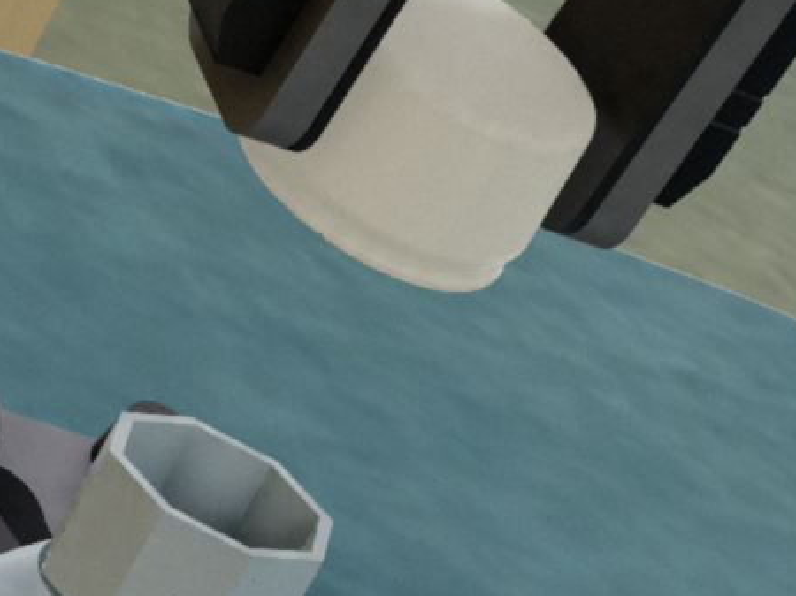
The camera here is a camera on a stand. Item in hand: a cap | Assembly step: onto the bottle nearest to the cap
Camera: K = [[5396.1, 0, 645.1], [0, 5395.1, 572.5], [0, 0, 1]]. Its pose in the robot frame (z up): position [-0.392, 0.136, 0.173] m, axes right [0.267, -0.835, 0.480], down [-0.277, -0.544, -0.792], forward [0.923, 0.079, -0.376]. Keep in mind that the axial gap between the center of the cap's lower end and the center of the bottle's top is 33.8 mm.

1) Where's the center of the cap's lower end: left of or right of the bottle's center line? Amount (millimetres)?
1.6 mm left
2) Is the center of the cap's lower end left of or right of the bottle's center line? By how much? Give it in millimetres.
1.6 mm left
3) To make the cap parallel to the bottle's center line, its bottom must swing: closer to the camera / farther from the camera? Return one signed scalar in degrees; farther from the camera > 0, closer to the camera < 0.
-4
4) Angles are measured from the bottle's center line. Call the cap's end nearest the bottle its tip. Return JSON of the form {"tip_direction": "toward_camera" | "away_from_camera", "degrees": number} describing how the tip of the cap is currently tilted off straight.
{"tip_direction": "away_from_camera", "degrees": 4}
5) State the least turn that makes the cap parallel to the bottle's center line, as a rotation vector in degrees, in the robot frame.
[-4, 4, 0]
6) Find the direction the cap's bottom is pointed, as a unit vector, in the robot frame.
[0.06, 0.08, -1.00]
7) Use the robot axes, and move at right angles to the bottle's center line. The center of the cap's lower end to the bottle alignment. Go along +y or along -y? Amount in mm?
1.9 mm -y
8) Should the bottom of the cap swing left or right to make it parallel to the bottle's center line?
right
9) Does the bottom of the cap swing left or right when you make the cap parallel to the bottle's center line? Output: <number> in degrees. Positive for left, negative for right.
-4
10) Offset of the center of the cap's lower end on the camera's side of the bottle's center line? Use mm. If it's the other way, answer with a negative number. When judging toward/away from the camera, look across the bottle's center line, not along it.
-2.1
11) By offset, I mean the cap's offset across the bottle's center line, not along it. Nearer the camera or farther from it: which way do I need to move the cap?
Nearer the camera.
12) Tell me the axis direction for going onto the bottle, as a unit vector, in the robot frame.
[0.00, 0.00, -1.00]
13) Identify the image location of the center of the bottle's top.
(222, 485)
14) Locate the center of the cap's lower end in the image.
(369, 192)
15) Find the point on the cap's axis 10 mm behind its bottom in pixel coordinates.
(421, 114)
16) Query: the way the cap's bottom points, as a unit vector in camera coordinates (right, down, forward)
[-0.52, 0.73, 0.44]
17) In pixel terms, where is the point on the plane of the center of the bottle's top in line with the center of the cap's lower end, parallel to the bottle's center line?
(212, 470)
